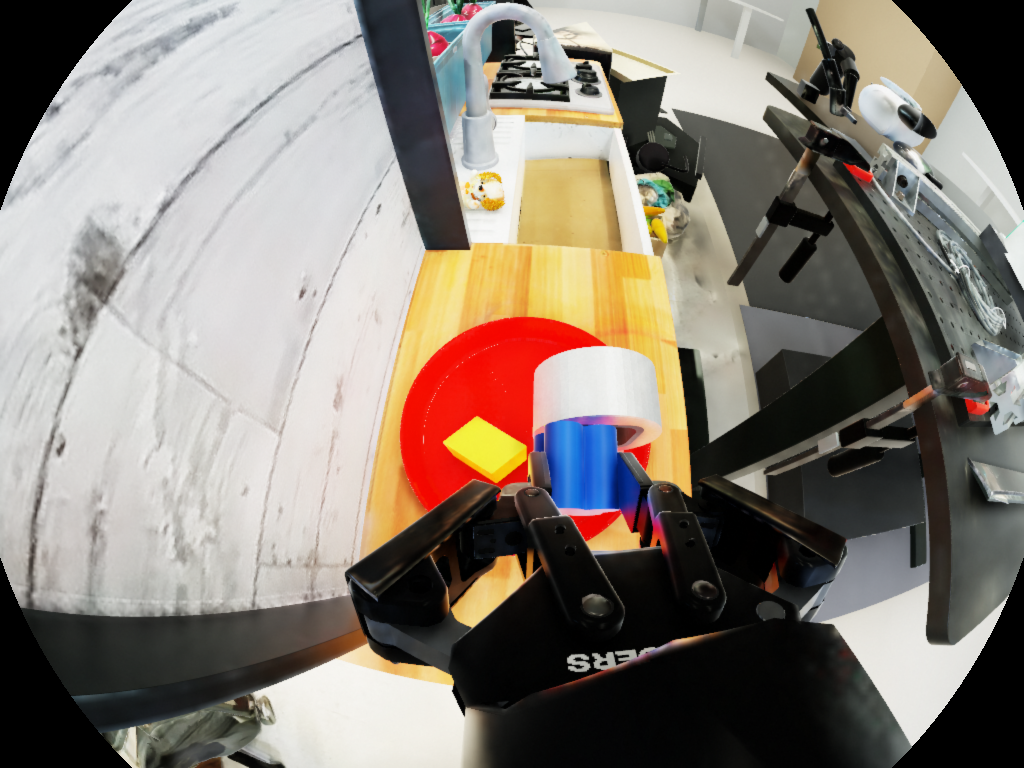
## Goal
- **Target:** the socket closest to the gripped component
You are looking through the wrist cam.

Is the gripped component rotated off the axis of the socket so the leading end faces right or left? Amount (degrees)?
left, 0.3 degrees
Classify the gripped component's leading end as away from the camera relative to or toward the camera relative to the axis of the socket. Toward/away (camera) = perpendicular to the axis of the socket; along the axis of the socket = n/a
toward
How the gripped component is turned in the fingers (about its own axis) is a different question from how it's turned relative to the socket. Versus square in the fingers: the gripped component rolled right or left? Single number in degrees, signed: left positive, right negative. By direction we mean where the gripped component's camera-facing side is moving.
-13.2
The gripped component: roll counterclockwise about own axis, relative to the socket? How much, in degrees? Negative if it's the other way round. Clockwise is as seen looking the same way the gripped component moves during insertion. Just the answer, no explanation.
-12.8
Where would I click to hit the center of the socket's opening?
(597, 437)
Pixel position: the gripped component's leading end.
(574, 433)
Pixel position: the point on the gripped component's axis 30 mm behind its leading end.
(574, 493)
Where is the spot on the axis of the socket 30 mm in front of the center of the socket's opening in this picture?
(598, 490)
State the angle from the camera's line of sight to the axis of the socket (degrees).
73.9 degrees
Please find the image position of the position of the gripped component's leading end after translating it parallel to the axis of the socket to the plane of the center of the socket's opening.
(574, 424)
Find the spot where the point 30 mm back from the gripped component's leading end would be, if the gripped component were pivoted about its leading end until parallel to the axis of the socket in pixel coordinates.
(574, 493)
